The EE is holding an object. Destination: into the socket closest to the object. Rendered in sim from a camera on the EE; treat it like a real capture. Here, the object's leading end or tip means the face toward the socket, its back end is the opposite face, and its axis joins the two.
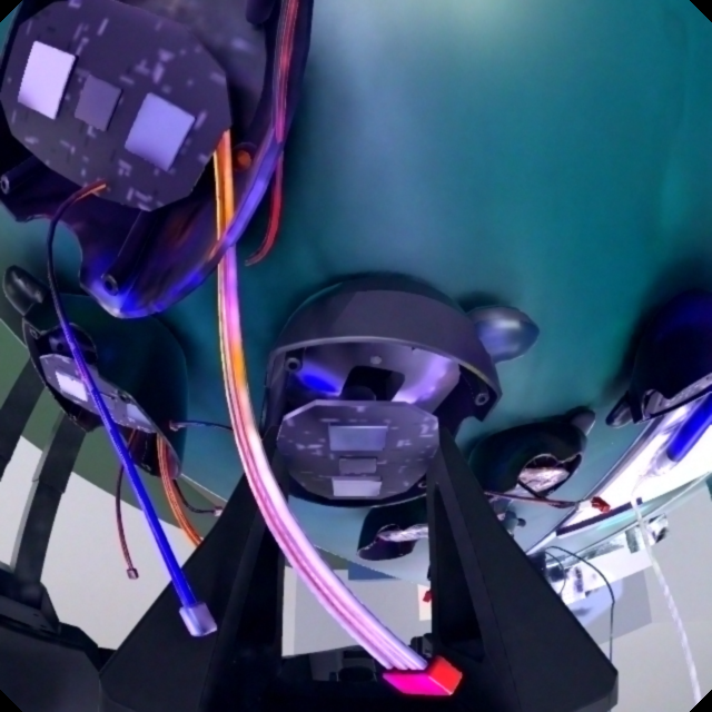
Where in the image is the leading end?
x=357, y=394
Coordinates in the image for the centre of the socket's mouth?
x=372, y=386
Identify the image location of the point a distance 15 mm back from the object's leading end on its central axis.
x=357, y=436
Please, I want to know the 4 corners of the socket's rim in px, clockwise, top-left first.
x=353, y=363, x=409, y=373, x=388, y=405, x=338, y=397
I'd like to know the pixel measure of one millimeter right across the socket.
2.7
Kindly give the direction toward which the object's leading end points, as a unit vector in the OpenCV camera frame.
[-0.01, -0.75, 0.66]
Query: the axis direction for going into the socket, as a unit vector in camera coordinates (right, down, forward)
[0.00, -0.74, 0.67]
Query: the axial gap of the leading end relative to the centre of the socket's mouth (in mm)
13.0
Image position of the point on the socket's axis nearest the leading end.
x=373, y=415
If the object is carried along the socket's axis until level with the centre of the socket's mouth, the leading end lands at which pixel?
x=356, y=363
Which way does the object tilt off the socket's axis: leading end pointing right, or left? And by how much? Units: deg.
0°
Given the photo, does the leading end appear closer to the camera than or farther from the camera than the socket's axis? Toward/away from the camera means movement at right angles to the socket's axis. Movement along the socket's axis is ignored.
Closer
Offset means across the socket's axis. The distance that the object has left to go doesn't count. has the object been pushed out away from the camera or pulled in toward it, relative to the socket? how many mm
pulled in toward the camera, 12.9 mm
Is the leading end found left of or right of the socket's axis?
Left
